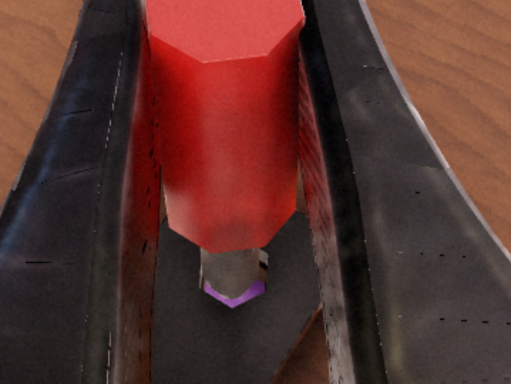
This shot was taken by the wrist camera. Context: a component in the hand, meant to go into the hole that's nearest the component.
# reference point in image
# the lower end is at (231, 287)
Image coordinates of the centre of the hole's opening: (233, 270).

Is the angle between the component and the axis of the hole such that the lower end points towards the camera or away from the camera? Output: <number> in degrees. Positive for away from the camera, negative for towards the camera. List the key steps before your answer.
Lower end at (231, 287)
50 mm back along its center line: (225, 52)
If it were straight, that would be at (228, 144)
The difference has a component of 97.3 px away from the camera
At about 8.41 px/mm, that's 97.3 / 8.41 = 11.6 mm
Its top leans asin(11.6 / 50) = 13° that way, so its lower end points towards the camera
Answer: -13
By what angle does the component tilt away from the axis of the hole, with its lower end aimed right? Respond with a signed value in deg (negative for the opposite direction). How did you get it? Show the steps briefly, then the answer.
Lower end at (231, 287)
50 mm back along its center line: (225, 52)
If it were straight, that would be at (228, 144)
The difference has a component of 2.7 px left
At about 9.38 px/mm, that's 2.7 / 9.38 = 0.3 mm
Its top leans asin(0.3 / 50) = 0° that way
Answer: 0
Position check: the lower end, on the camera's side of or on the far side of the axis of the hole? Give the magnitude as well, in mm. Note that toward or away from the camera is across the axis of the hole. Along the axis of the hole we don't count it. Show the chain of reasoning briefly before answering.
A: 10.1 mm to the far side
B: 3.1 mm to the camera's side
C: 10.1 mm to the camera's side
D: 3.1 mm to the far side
Lower end at (231, 287), hole at (233, 270)
Gap along the axis ≈ 2.0 mm
Pushed straight in, it lands at (231, 291)
Its miss has a component of 20.6 px towards the camera
Scale that way ≈ 6.7 px/mm
Offset = 20.6 / 6.7 = 3.1 mm
Answer: B
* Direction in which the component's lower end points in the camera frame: [-0.01, 0.62, 0.79]
